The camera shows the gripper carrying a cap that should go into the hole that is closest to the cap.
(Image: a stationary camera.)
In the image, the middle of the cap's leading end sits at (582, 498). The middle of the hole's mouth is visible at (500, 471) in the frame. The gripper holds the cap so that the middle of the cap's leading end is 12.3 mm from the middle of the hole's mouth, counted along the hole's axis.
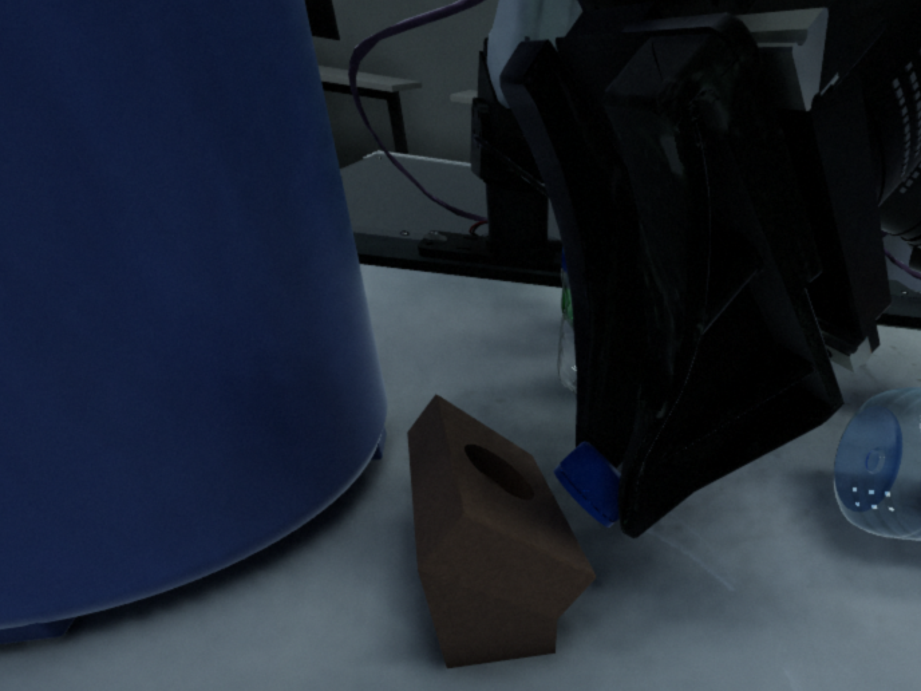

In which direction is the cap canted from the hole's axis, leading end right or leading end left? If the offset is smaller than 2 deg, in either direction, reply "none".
left

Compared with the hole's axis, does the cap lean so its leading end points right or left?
left

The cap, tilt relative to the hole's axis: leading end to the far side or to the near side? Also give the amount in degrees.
near side, 4.4 deg
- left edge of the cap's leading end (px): (553, 469)
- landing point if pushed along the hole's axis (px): (560, 522)
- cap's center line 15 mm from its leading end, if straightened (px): (609, 467)
